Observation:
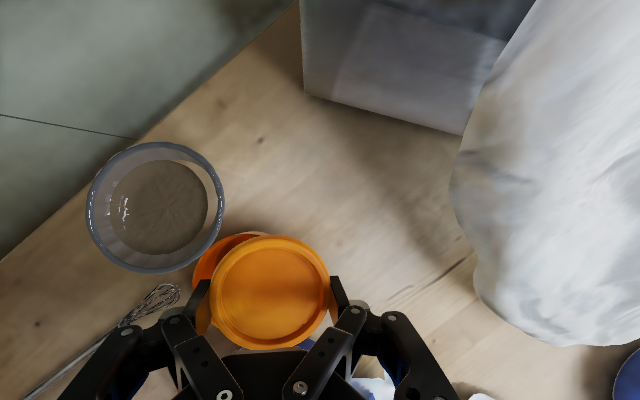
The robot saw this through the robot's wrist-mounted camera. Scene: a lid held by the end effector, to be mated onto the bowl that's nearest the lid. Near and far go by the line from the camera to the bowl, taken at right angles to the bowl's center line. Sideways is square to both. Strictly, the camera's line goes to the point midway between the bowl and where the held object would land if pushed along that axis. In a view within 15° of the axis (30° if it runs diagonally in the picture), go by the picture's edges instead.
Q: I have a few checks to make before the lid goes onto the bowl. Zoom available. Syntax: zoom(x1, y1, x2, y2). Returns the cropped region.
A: zoom(110, 80, 430, 400)
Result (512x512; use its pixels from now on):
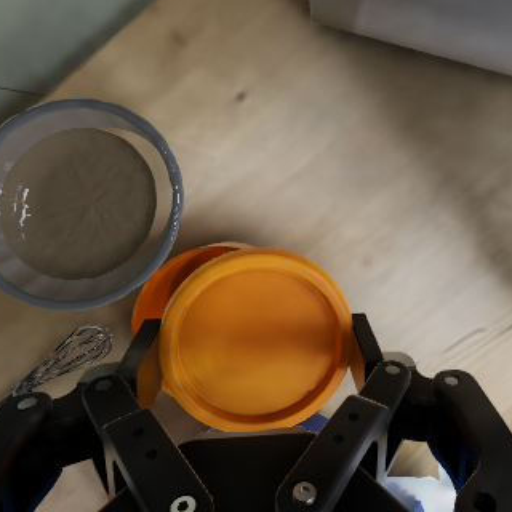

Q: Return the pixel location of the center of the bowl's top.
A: [219, 329]

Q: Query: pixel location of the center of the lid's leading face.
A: [259, 339]

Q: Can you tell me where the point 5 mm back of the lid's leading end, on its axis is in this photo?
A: [258, 344]

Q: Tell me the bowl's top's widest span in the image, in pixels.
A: 176 px

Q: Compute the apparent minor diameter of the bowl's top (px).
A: 162 px

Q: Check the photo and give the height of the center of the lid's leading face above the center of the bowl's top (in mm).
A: 9.9 mm

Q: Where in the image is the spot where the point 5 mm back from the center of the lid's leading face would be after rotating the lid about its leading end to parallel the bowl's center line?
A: [257, 345]

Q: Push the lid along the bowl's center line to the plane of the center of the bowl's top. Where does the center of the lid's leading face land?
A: [262, 329]

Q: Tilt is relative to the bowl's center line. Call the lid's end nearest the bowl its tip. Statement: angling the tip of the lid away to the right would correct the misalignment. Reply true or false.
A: true

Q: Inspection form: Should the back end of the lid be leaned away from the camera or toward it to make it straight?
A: The back end should be leaned 2.8° away from the camera.

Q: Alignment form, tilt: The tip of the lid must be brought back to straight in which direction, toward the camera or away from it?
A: The tip must be brought back 2.8° toward the camera.

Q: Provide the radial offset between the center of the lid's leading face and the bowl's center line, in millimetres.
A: 18.4 mm
